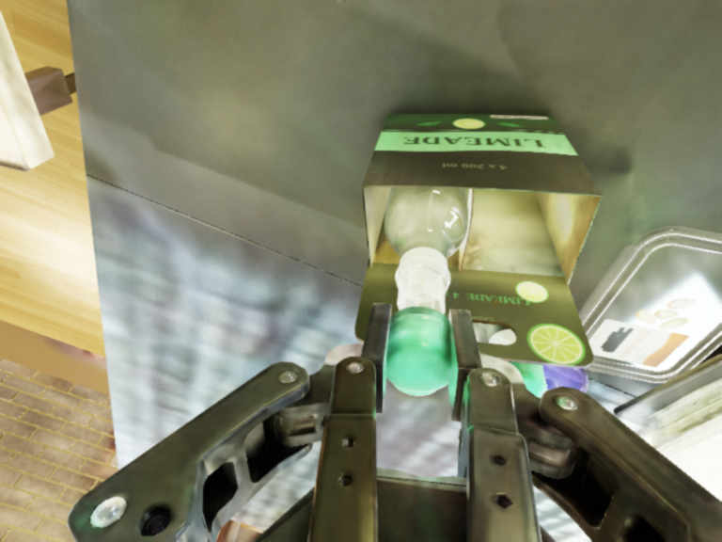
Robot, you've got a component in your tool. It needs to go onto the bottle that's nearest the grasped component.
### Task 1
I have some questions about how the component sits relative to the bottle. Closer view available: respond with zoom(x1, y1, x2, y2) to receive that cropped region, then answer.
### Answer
zoom(330, 230, 520, 420)
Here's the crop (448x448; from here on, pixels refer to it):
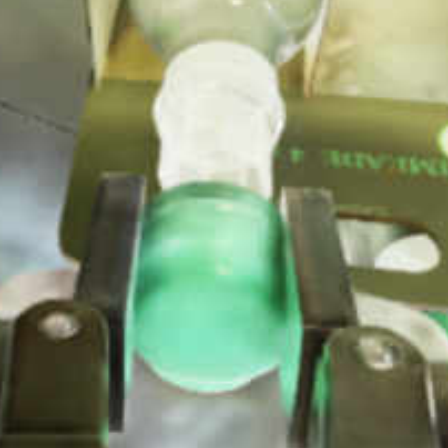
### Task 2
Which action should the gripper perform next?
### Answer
Shift the component 5.4 mm away from the camera. Then guide it straight on.
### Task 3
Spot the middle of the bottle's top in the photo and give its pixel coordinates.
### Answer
(214, 186)
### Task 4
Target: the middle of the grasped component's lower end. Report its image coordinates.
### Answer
(211, 234)
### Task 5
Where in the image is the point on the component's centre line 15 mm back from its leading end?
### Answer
(208, 306)
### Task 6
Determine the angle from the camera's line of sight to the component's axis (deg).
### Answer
47
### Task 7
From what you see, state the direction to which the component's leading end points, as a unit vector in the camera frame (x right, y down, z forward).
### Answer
[0.15, -0.62, 0.77]
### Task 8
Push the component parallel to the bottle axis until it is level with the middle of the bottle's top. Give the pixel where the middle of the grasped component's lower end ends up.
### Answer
(215, 165)
